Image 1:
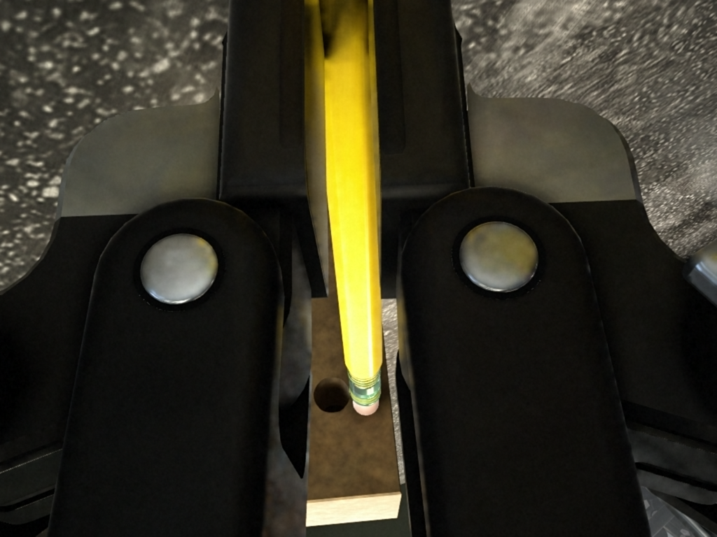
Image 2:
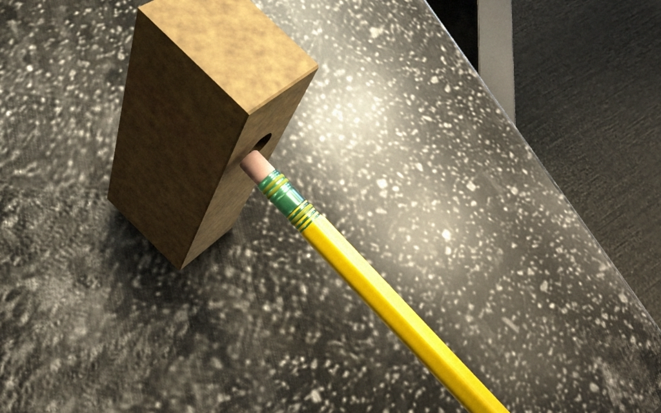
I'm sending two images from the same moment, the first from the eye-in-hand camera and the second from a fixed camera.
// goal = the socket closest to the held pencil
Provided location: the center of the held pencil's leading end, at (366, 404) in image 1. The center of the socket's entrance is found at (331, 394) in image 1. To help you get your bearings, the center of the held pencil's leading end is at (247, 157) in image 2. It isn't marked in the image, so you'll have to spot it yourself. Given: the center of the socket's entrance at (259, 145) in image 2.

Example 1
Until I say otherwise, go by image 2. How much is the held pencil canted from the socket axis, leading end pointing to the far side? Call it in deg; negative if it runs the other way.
-4.2
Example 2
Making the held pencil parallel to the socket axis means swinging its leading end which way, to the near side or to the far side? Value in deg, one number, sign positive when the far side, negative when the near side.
+4.2
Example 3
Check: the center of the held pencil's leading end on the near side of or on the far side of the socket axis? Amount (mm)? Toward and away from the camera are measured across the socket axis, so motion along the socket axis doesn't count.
Near side, 7.6 mm
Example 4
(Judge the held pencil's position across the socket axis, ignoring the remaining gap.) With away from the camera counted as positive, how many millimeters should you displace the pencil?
7.6 mm
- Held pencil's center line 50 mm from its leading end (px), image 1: (360, 305)
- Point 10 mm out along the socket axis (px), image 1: (329, 382)
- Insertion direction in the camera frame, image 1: [0.02, 0.45, 0.89]
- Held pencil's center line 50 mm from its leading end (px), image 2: (380, 297)
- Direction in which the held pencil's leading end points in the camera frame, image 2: [-0.69, -0.73, 0.01]
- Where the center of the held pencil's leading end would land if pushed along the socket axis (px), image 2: (243, 153)
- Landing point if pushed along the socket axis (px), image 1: (366, 405)
